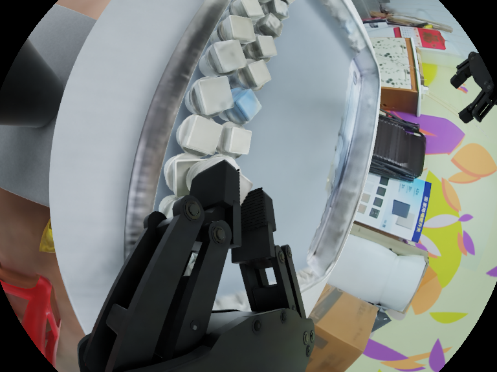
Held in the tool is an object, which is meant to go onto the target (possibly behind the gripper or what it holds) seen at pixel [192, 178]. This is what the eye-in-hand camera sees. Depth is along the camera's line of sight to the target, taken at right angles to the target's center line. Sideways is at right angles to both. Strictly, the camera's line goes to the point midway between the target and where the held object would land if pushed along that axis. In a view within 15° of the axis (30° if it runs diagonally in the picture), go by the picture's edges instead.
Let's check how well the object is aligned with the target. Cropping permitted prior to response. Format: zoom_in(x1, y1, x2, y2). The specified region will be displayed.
zoom_in(150, 130, 250, 230)
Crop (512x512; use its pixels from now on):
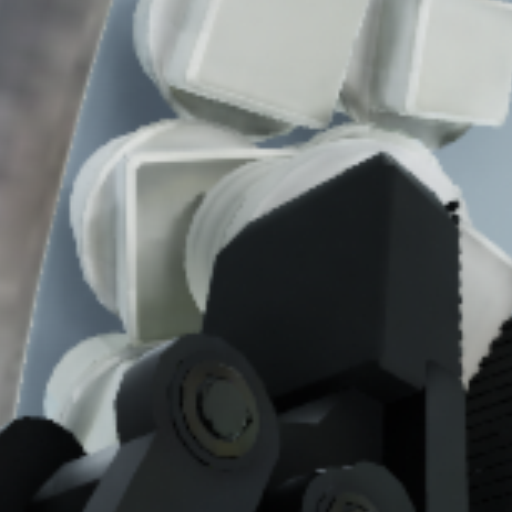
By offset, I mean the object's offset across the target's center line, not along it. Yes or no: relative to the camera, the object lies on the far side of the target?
Yes
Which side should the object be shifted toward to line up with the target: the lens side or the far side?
the lens side
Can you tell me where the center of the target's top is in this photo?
[219, 247]
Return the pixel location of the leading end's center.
[266, 248]
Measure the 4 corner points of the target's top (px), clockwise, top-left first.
[128, 154], [307, 147], [301, 327], [131, 352]
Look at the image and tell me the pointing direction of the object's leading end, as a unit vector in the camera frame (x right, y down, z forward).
[-0.66, -0.24, 0.71]
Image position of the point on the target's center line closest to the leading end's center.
[239, 257]
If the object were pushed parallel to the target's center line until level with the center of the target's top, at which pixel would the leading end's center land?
[245, 238]
